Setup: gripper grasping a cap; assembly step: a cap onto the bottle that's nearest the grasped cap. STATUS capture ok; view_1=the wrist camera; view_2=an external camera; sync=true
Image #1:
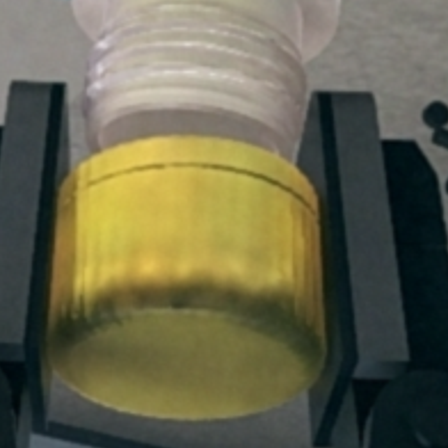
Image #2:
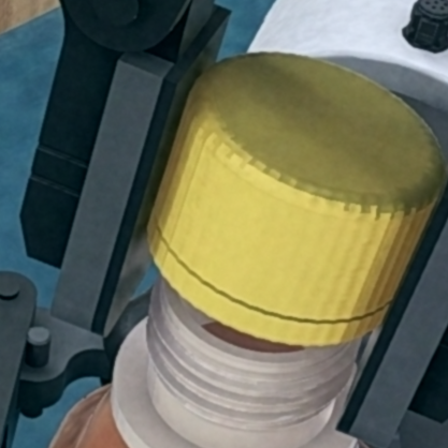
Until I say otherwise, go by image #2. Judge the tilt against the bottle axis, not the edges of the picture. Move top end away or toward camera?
toward

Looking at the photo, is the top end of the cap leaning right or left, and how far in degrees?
Right, 6.3°

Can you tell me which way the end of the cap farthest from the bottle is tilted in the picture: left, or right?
Right

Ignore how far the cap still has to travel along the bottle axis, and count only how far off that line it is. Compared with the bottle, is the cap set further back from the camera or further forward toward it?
Further forward

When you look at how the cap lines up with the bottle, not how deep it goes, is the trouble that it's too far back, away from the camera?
No

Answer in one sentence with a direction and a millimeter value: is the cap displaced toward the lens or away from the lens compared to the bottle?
It is displaced 1.8 mm toward the lens.
